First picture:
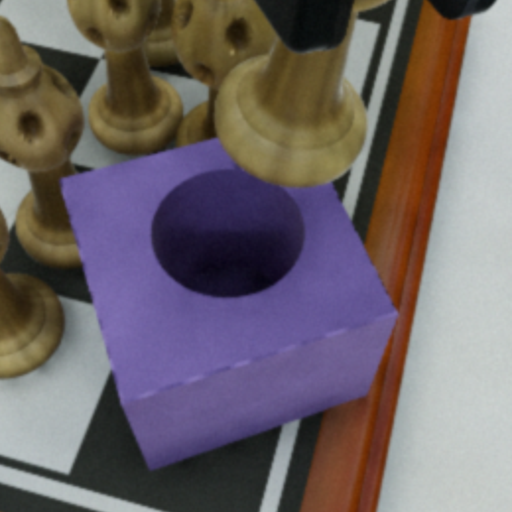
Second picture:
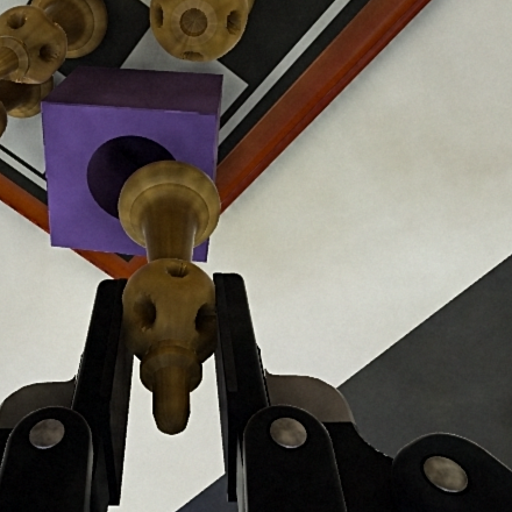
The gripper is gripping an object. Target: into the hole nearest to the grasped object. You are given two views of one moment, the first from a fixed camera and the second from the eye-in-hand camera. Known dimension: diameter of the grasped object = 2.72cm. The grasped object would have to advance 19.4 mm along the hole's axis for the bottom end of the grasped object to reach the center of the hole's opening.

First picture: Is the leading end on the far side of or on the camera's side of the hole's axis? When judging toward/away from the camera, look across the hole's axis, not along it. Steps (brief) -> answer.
The first picture: leading end at [287, 129], hole at [228, 230]
The second picture: leading end at [169, 201], hole at [134, 180]
Let g be the gap along the axis, d the offset away from the first picture's camera, and s the offset to the right in the first picture
s ≈ 10.9 mm
In the first picture it looks 17.6 mm out along the axis: 0.56 g + 0.83 d - 0.06 s = 17.6
In the second picture it looks 1.6 mm out along the axis: 0.48 g - 0.88 d + 0.01 s = 1.6
Solving: g = 19.4 mm, d = 8.9 mm
=> far side
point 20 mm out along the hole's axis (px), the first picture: [225, 165]
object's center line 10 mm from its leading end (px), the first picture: [299, 91]
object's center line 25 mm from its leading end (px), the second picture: [169, 260]
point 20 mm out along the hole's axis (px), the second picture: [120, 212]
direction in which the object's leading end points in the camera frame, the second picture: [0.02, -0.48, 0.87]
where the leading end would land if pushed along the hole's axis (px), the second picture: [177, 171]
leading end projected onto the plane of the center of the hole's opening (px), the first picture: [283, 194]

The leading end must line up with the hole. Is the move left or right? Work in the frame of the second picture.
left

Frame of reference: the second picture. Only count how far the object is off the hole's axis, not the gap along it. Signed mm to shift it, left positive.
11.5 mm

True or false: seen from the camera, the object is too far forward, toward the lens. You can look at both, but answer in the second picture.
True

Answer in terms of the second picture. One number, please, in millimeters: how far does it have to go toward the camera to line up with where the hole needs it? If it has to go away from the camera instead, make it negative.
-8.1 mm
